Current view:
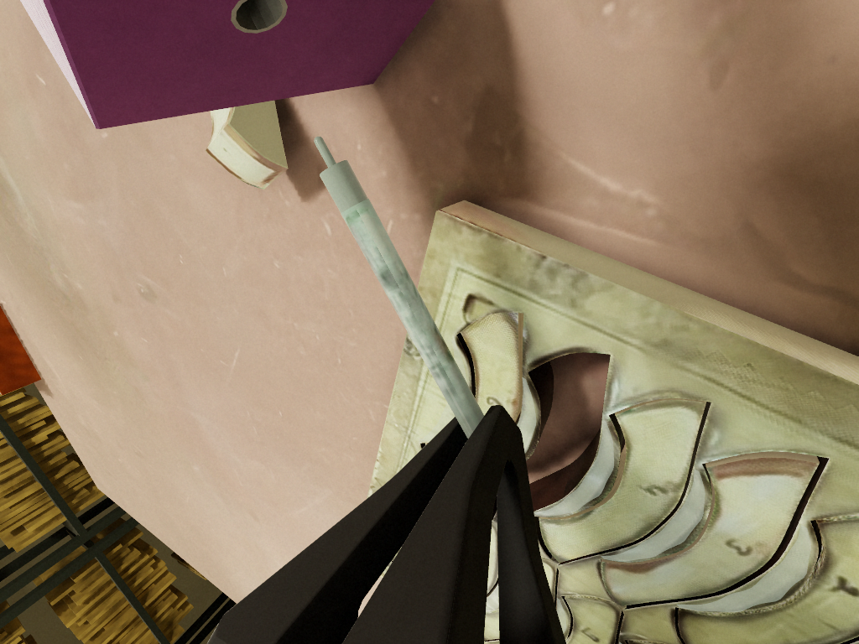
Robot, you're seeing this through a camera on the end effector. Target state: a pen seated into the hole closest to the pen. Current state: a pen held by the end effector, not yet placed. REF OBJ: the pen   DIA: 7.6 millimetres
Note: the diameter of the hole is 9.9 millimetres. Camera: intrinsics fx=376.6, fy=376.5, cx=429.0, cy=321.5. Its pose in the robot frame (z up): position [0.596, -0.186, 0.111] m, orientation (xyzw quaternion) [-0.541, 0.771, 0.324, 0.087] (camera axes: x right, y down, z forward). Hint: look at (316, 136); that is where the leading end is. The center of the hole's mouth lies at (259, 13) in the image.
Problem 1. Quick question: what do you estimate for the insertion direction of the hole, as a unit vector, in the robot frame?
[1.00, 0.00, 0.00]

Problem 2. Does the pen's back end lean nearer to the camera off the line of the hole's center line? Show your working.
If it were straight, the pen would be seen about 73° from end-on
It's seen about 77° from end-on
Its back end leans 77 - 73 = 4° further from the camera, so its leading end points nearer to the camera
Answer: No

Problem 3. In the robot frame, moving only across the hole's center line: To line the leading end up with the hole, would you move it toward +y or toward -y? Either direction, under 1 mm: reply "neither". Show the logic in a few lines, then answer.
Move to the right ≈ 0.1 mm, along [0.00, -0.75, -0.66]
Move further from the camera ≈ -0.1 mm, along [0.00, 0.66, -0.75]
y: 0.1 × -0.75 + -0.1 × 0.66 = -0.1 mm
Answer: neither

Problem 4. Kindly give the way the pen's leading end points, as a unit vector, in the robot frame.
[0.99, 0.01, 0.11]

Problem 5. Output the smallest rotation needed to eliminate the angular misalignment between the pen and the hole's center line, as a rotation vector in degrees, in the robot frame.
[0, 6, 0]

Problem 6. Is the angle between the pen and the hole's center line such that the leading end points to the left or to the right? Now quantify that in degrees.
Left, 4 degrees

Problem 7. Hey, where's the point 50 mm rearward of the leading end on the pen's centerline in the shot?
(420, 326)

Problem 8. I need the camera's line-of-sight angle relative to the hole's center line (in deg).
60 degrees

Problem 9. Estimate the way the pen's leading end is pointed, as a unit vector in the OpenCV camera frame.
[-0.45, -0.84, -0.29]

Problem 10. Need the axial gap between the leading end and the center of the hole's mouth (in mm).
25.3 mm

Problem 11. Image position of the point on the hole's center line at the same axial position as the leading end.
(316, 136)

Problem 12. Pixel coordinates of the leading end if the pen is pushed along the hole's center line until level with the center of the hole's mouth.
(259, 14)

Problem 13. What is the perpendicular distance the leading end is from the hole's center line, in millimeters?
0.2 mm
